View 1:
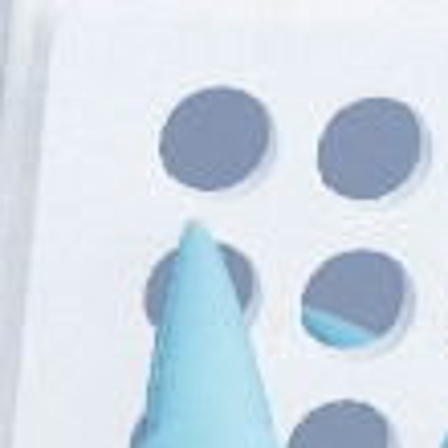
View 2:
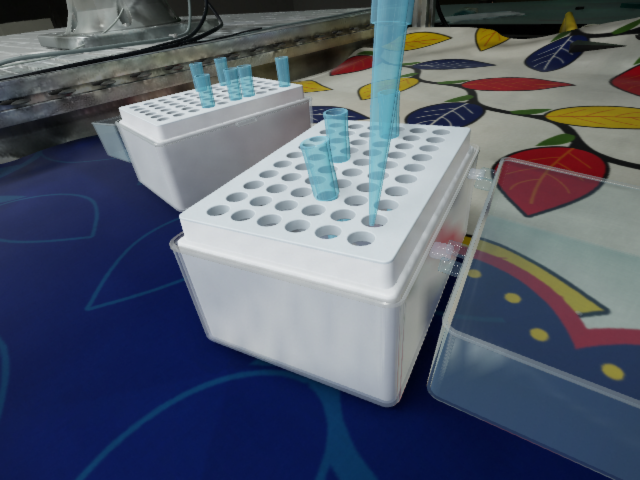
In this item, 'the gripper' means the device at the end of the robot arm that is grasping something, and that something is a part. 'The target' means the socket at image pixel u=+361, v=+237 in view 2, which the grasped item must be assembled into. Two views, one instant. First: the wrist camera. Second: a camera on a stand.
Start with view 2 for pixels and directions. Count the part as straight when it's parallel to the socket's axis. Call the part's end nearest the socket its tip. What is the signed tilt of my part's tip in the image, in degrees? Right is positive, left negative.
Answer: -6°
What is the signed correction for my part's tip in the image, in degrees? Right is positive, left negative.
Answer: 6°
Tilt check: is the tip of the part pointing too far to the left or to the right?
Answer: left
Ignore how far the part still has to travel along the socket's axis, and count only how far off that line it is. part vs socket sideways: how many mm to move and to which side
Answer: 3.2 mm, left
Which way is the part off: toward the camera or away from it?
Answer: Away from the camera, 4.4 mm.
